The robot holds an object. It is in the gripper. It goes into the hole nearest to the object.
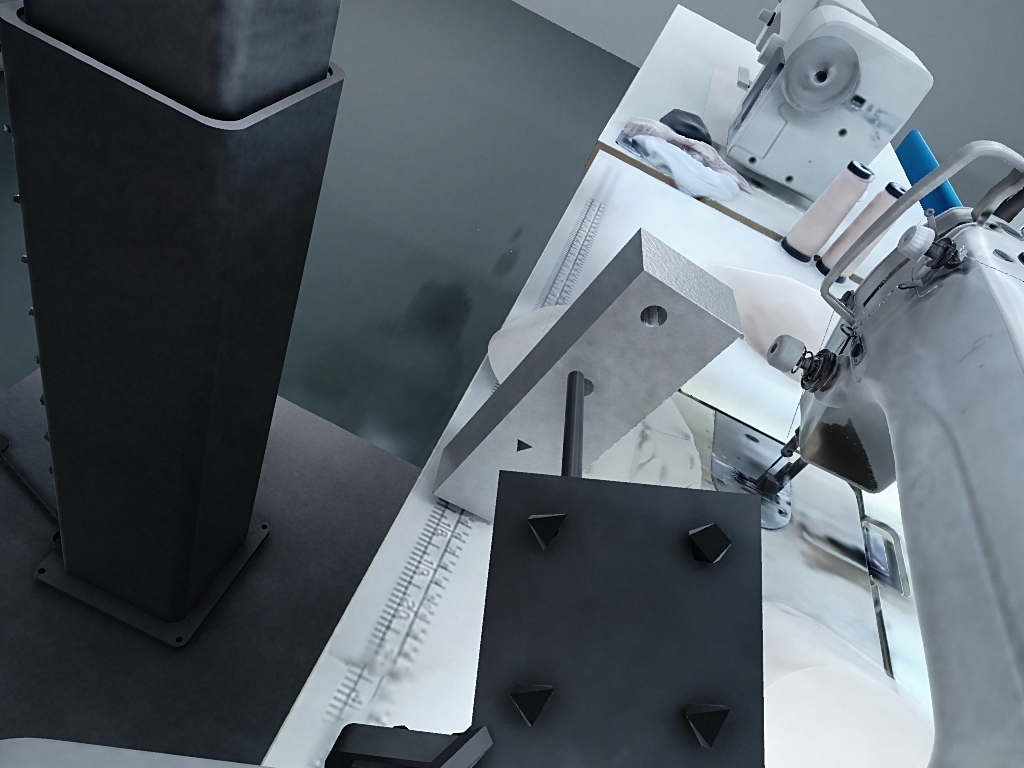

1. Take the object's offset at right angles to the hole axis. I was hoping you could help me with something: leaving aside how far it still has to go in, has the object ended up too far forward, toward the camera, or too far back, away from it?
forward
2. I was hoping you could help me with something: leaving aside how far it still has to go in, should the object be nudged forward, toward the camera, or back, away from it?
back
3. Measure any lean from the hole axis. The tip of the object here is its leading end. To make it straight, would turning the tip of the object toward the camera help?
Yes
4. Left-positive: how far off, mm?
2.7 mm
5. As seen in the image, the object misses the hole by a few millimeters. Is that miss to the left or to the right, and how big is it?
To the left, 2.7 mm
